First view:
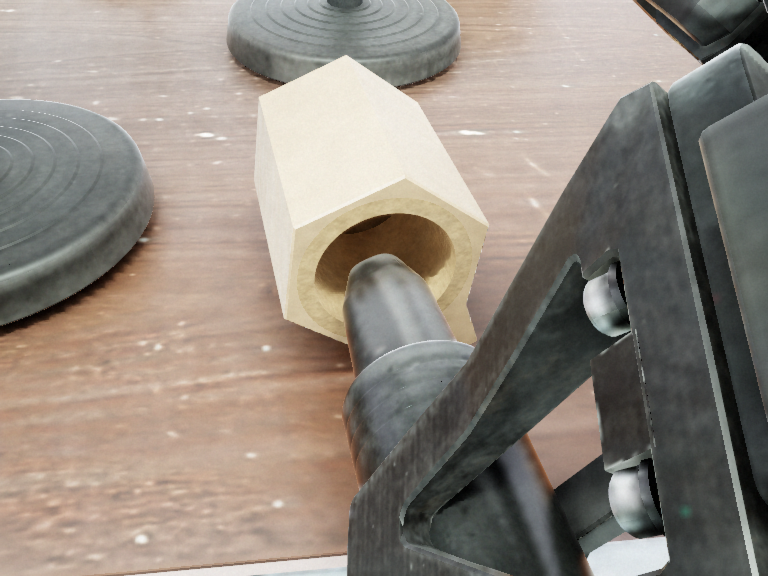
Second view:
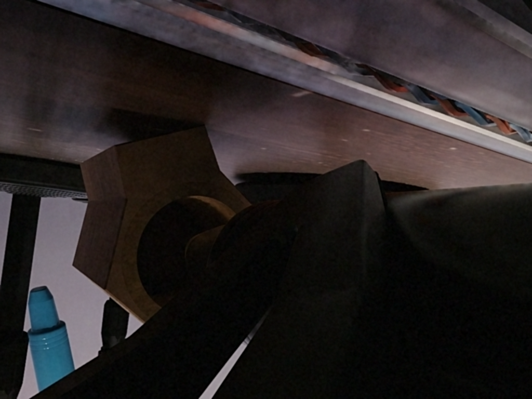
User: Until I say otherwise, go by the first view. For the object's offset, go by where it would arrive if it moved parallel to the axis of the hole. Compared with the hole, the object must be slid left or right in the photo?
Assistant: Right
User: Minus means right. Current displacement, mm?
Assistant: 2 mm
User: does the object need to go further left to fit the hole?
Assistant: no
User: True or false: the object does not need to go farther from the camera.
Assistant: False
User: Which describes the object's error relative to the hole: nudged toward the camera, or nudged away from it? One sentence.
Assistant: It's nudged toward the camera.
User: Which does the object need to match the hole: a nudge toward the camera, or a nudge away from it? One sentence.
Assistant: It needs a nudge away from the camera.
